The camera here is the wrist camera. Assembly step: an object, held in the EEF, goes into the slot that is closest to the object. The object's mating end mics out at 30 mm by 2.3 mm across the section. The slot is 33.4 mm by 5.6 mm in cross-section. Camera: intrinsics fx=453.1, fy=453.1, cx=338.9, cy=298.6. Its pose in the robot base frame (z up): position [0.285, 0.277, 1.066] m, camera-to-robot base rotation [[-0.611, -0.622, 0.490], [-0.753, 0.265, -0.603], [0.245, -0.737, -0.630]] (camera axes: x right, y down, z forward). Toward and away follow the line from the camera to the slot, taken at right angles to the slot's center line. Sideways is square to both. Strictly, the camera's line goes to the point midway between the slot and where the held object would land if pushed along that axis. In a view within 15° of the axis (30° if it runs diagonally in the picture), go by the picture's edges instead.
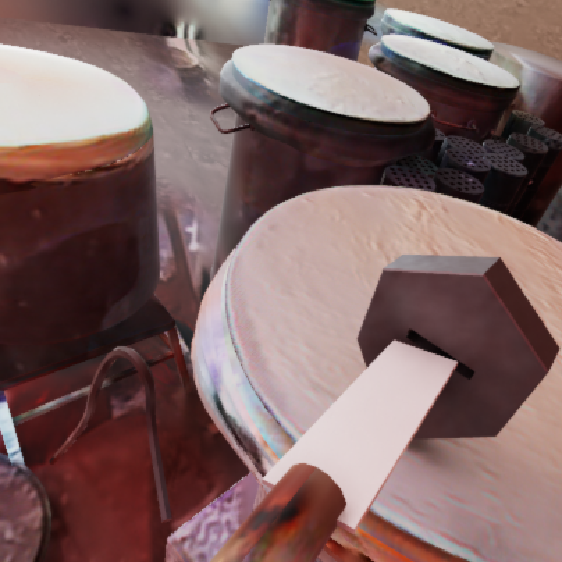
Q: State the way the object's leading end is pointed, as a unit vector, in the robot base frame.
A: [0.31, -0.94, -0.11]
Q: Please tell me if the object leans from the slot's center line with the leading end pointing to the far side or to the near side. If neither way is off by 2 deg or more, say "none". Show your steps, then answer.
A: Leading end at [424, 352]
50 mm back along its center line: [375, 416]
If it were straight, that would be at [362, 419]
The difference has a component of 10.7 px to the near side
At about 1.73 px/mm, that's 10.7 / 1.73 = 6.2 mm
Its rear end leans asin(6.2 / 50) = 7° that way, so its leading end points to the far side
Answer: Far side
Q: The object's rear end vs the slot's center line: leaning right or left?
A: Right
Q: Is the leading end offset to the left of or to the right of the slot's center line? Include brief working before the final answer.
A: Leading end at [424, 352], slot at [439, 353]
Gap along the axis ≈ 3.1 mm
Pushed straight in, it lands at [427, 348]
Its miss has a component of 11.7 px left
Scale that way ≈ 2.32 px/mm
Offset = 11.7 / 2.32 = 5.0 mm
Answer: Left
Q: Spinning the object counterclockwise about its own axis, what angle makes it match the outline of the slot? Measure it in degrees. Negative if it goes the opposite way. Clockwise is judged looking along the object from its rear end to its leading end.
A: -15
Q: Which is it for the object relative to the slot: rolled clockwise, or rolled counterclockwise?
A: Counterclockwise
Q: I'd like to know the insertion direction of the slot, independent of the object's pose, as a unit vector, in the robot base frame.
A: [0.24, -0.97, 0.00]
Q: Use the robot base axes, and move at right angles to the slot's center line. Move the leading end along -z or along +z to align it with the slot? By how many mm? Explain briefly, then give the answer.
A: Move right ≈ 5.0 mm, along [-0.96, -0.24, -0.16]
Move to the far side ≈ -2.3 mm, along [0.15, 0.04, -0.99]
z: 5.0 × -0.16 + -2.3 × -0.99 = 1.5 mm
Answer: 1.5 mm +z
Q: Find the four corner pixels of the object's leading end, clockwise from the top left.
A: [393, 339], [458, 361], [457, 365], [393, 343]
